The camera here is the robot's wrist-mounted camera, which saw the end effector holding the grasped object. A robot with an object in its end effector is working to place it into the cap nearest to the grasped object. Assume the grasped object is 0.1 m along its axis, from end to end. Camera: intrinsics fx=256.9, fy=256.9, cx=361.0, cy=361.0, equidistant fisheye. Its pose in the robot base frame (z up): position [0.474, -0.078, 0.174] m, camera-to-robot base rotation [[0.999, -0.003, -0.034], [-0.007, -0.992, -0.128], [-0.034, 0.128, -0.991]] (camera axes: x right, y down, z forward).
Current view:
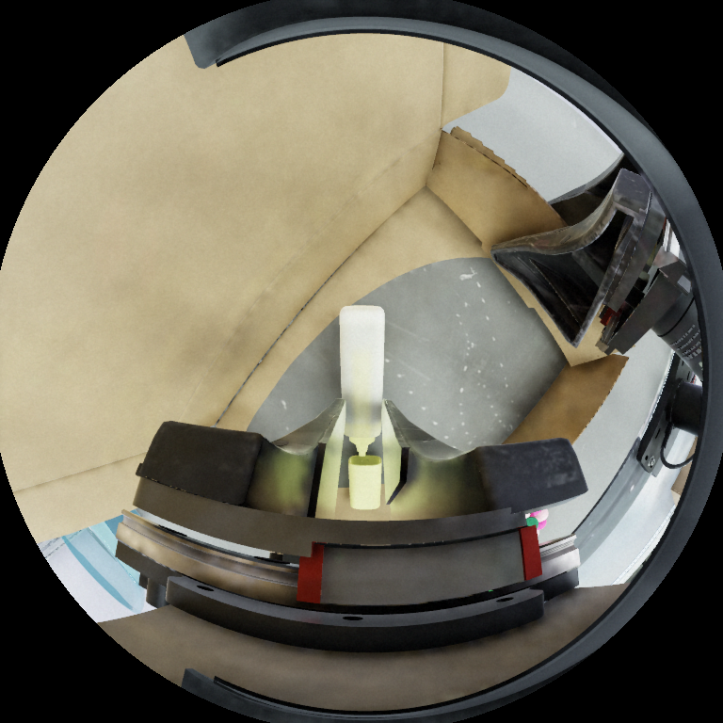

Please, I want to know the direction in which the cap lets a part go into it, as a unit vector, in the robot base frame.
[0.00, -1.00, 0.00]
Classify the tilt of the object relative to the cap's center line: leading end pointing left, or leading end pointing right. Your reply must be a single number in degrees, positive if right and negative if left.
0
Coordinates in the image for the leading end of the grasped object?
(362, 455)
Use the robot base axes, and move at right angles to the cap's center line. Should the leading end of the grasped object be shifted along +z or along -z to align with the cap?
-z
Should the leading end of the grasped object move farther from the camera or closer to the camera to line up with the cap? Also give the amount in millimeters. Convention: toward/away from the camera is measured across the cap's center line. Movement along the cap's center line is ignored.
Farther, 5.9 mm
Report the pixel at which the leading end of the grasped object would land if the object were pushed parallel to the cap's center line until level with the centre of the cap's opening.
(362, 464)
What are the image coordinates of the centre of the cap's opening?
(365, 460)
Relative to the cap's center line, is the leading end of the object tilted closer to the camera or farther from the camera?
Farther
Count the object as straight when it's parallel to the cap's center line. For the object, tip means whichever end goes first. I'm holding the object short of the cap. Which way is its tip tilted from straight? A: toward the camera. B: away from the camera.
B
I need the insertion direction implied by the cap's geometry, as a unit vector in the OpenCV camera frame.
[0.01, 0.99, 0.13]
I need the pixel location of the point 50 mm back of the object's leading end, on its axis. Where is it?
(362, 393)
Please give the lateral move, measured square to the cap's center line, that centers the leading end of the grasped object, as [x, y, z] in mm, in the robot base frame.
[2.0, 0.0, -6.0]
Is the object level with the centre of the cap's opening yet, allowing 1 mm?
No
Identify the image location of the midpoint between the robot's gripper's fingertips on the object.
(362, 397)
